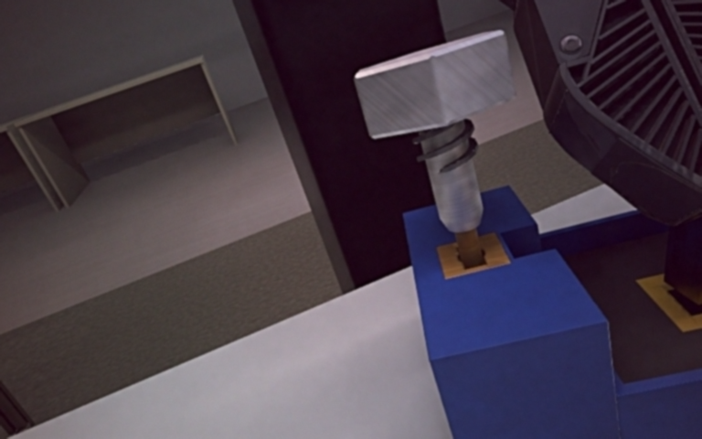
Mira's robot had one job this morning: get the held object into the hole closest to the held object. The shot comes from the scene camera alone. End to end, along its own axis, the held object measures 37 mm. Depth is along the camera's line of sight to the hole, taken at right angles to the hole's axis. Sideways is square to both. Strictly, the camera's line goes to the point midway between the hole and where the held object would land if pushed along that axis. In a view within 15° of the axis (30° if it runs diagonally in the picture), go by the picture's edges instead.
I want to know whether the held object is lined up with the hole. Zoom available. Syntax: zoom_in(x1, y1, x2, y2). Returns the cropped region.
zoom_in(482, 140, 702, 360)
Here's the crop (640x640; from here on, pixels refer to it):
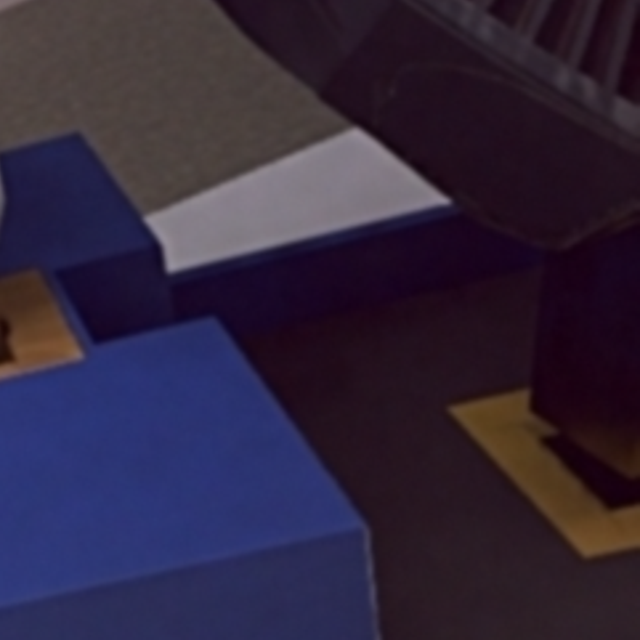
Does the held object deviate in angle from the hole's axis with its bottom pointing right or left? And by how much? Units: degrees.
Left, 4 degrees
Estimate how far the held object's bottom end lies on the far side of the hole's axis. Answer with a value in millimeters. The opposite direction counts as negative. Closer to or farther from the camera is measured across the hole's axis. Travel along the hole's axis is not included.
-3.1
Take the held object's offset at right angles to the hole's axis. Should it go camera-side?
No.
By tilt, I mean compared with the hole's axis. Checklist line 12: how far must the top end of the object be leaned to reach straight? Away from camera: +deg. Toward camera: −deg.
8°
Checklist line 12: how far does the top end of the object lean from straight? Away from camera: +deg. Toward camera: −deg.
-8°
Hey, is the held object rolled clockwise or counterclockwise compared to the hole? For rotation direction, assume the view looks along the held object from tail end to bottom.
Counterclockwise
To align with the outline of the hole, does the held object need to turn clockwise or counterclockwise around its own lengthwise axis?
Clockwise
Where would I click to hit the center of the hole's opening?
(602, 455)
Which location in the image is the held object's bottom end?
(596, 434)
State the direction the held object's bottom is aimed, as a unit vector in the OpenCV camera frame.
[0.30, 0.78, 0.55]
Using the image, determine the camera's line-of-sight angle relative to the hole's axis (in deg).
52 degrees
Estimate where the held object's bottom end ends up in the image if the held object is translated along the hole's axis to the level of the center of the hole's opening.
(596, 474)
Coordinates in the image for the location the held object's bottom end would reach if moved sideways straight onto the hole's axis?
(602, 415)
